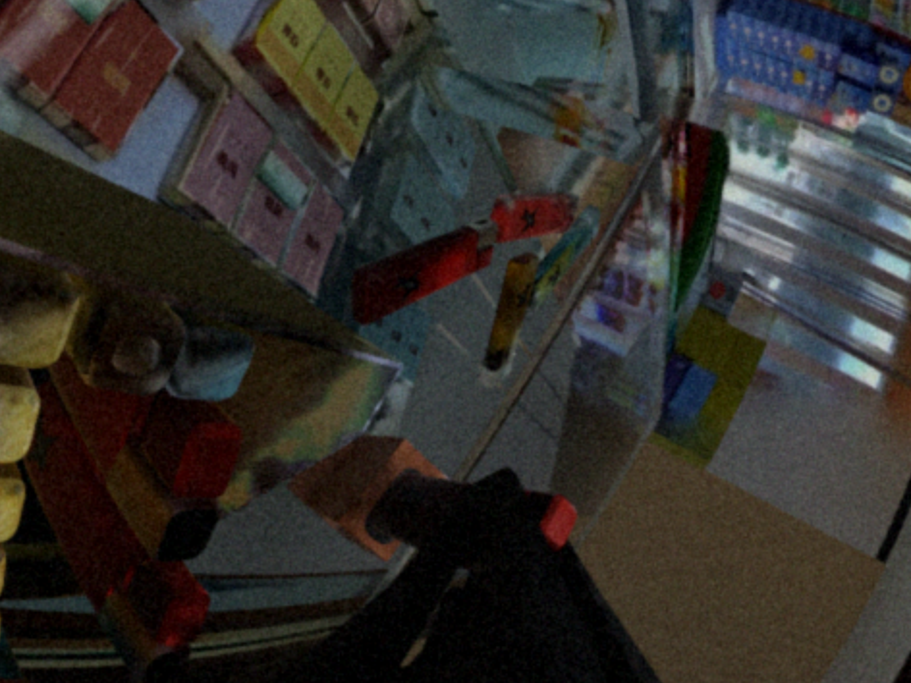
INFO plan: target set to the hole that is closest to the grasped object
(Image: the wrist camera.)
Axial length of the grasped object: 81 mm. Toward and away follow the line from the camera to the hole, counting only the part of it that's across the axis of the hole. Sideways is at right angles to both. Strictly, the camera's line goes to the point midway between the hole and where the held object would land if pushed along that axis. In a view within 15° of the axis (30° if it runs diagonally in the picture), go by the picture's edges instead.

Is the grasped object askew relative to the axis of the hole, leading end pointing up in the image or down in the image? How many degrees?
0°
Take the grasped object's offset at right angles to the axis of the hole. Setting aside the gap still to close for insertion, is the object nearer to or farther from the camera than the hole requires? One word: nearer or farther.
nearer
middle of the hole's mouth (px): (398, 506)
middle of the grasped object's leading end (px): (393, 502)
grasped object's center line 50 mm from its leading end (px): (474, 525)
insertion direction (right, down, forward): [-0.51, 0.20, 0.84]
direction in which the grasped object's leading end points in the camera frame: [-0.50, 0.21, 0.84]
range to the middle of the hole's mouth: 20.2 cm
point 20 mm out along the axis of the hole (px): (423, 514)
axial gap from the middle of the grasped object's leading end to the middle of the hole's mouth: 1.05 cm
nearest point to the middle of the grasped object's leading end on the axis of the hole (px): (411, 510)
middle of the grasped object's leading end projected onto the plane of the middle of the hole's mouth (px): (381, 497)
